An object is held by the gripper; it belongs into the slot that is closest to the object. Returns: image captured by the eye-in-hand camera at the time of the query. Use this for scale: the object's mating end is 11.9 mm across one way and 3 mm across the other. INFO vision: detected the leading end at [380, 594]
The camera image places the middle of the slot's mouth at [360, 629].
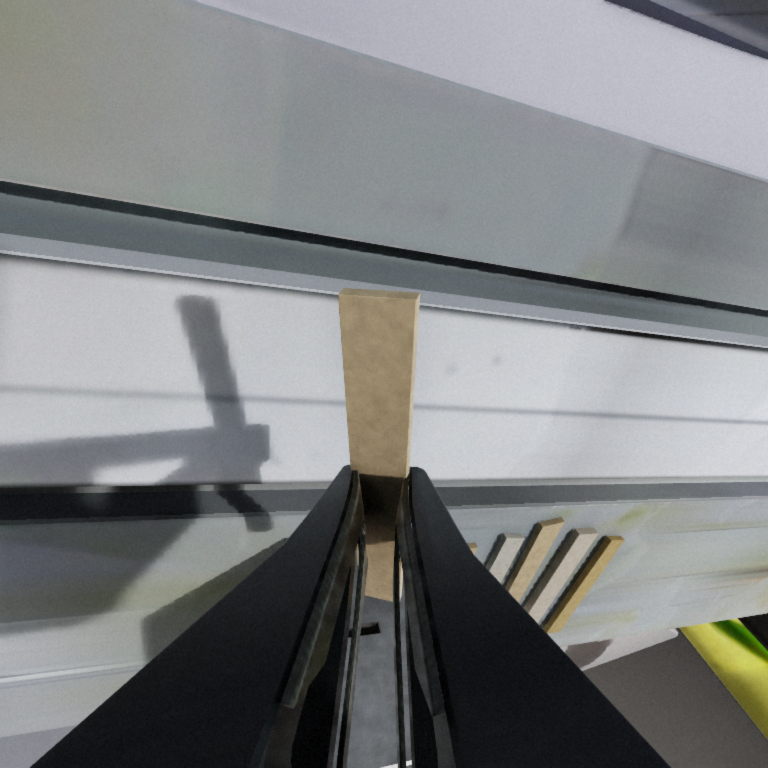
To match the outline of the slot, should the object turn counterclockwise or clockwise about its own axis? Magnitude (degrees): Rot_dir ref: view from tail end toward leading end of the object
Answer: 30° counterclockwise
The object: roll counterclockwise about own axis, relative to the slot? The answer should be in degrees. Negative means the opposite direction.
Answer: -30
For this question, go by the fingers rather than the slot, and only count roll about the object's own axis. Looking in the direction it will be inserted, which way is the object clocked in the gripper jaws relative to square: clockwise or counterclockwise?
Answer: Clockwise
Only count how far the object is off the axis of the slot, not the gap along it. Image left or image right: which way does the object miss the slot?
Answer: Image right
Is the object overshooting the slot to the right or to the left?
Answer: right
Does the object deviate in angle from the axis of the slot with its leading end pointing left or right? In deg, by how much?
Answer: 11° right
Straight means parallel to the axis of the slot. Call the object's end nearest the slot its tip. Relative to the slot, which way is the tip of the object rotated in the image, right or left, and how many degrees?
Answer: Right, 11 degrees
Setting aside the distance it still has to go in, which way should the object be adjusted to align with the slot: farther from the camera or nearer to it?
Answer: Farther
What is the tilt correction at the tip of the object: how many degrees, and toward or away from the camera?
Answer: 8° toward the camera
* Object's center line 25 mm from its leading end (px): [379, 540]
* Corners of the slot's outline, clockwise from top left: [340, 626], [377, 621], [380, 632], [342, 638]
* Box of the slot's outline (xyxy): [340, 621, 380, 638]
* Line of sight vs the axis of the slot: 31°
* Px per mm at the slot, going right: 3.1
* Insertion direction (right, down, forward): [-0.21, 0.84, 0.50]
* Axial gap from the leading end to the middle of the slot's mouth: 29 mm
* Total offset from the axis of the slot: 6 mm
